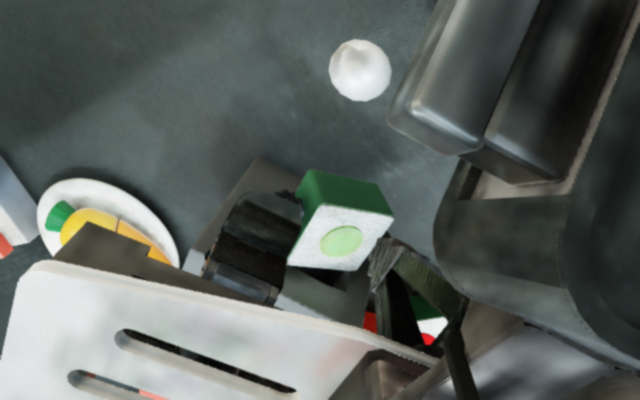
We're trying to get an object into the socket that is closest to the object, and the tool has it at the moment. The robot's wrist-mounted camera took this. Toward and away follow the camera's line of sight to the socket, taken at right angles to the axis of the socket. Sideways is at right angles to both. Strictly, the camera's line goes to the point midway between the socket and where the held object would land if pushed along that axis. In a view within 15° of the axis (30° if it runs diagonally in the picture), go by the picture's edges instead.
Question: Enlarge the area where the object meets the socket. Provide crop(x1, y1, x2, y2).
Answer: crop(250, 160, 410, 320)
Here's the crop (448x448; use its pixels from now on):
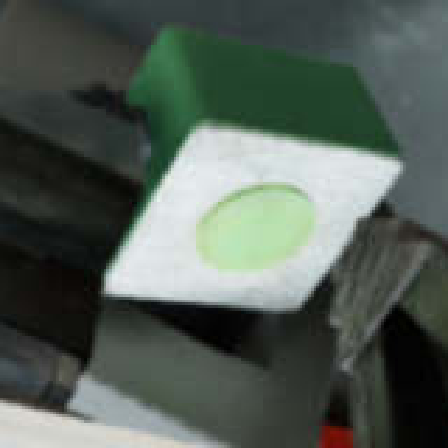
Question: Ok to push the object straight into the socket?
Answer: No. Roll the object 30 deg clockwise, as seen from its tail end. Then push it straight in.
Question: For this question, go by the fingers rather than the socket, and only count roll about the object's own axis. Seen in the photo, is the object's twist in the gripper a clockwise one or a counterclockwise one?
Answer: It's a counterclockwise twist.
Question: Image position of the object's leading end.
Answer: [183, 254]
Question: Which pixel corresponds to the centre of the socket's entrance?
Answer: [173, 267]
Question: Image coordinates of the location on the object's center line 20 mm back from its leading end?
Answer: [237, 170]
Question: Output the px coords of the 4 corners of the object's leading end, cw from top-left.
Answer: [68, 193], [258, 218], [296, 313], [95, 295]
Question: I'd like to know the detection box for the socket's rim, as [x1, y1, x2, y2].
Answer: [41, 167, 291, 376]
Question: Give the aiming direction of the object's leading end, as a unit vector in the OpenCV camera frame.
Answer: [-0.43, 0.72, 0.55]
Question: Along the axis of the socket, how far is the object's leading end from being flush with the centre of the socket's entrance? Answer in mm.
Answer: 3.6 mm
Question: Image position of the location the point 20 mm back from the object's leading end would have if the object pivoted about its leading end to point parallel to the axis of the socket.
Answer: [236, 171]
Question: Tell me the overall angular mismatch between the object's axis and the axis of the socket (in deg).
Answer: 1 deg
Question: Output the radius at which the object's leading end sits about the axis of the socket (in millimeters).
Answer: 0.2 mm
